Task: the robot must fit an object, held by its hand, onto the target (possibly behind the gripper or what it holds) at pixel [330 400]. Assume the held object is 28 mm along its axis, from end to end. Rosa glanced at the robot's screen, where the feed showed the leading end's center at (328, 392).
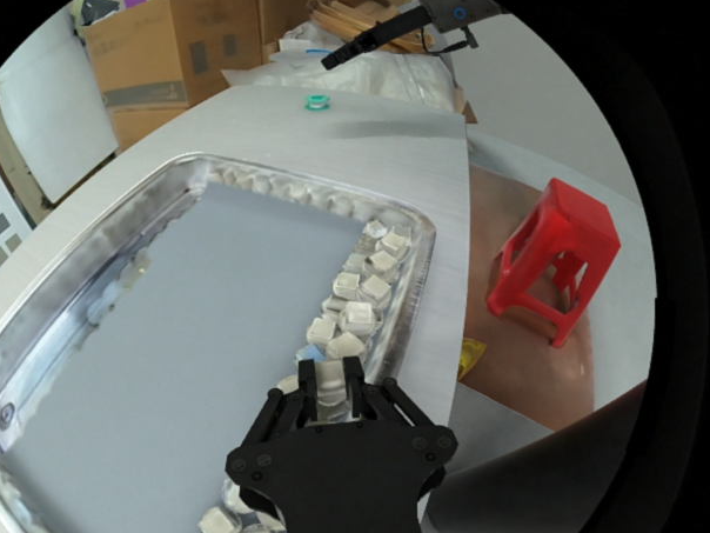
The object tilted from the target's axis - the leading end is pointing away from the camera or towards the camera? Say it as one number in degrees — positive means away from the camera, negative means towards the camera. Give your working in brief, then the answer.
If it were straight, the object would be seen about 20° from end-on
It's seen about 21° from end-on
Its back end leans 21 - 20 = 1° away from the camera, so its leading end points towards the camera
Answer: -1

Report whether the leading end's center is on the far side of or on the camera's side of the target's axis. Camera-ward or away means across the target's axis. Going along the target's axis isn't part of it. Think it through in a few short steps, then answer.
Leading end at (328, 392), target at (330, 400)
Gap along the axis ≈ 10.2 mm
Pushed straight on, it lands at (328, 397)
Its miss has a component of 3.2 px away from the camera
Scale that way ≈ 1.42 px/mm
Offset = 3.2 / 1.42 = 2.3 mm
Answer: Far side

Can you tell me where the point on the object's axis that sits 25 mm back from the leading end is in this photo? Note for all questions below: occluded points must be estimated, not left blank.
(329, 376)

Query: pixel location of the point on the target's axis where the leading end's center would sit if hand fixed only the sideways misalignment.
(331, 395)

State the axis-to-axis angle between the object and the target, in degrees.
2 degrees
